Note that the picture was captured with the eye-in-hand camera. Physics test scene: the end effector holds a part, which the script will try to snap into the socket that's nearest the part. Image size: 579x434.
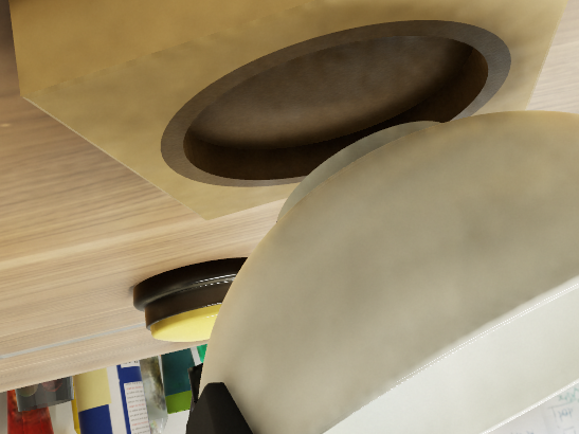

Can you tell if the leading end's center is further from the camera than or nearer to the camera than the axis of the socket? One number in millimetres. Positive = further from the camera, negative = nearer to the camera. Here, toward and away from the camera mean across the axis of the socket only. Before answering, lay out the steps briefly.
Leading end at [369, 192], socket at [335, 121]
Gap along the axis ≈ 14.9 mm
Pushed straight in, it lands at [356, 144]
Its miss has a component of 28.3 px further from the camera
Scale that way ≈ 1.27 px/mm
Offset = 28.3 / 1.27 = 22.3 mm
Answer: 22.3
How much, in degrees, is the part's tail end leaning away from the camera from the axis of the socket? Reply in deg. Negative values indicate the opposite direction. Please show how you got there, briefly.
If it were straight, the part would be seen about 75° from end-on
It's seen about 64° from end-on
Its tail end leans 75 - 64 = 11° nearer to the camera, so its leading end points further from the camera
Answer: -11
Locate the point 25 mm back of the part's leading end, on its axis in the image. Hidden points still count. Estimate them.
[413, 265]
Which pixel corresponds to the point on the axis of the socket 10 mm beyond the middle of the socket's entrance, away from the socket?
[345, 156]
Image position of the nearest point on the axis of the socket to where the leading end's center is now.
[350, 174]
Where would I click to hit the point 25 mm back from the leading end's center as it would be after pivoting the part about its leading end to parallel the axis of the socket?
[393, 277]
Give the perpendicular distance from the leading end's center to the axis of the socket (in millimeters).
22.5
